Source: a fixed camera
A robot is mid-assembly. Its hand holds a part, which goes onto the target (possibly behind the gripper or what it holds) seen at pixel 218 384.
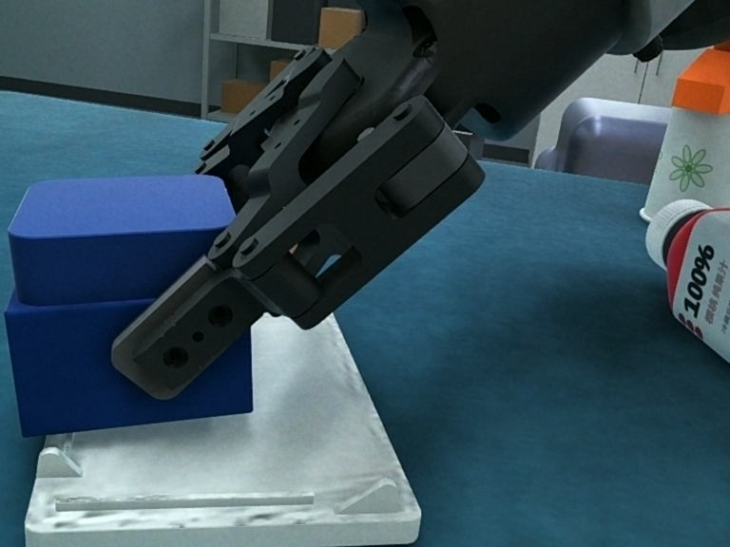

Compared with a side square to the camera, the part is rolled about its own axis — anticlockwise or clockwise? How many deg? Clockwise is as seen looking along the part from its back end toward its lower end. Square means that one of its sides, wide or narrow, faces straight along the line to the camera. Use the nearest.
Clockwise, 2°
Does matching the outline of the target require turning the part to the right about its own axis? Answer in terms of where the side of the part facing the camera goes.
No
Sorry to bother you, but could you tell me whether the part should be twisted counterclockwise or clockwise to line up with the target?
Clockwise
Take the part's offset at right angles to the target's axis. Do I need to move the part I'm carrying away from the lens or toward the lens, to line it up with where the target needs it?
I need to move it away from the lens.
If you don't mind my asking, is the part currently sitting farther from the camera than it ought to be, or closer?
closer
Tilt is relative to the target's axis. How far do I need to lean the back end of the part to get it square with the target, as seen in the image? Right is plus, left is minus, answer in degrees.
4°
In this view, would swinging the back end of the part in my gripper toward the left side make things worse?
Yes
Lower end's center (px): [141, 372]
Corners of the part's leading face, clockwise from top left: [46, 338], [231, 323], [254, 413], [21, 439]
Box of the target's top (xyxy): [15, 296, 425, 543]
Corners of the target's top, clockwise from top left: [81, 296], [327, 298], [425, 517], [15, 543]
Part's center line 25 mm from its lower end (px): [135, 301]
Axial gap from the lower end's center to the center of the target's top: 6.8 mm
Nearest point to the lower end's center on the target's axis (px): [218, 366]
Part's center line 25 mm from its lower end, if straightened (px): [142, 301]
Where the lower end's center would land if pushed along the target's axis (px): [141, 391]
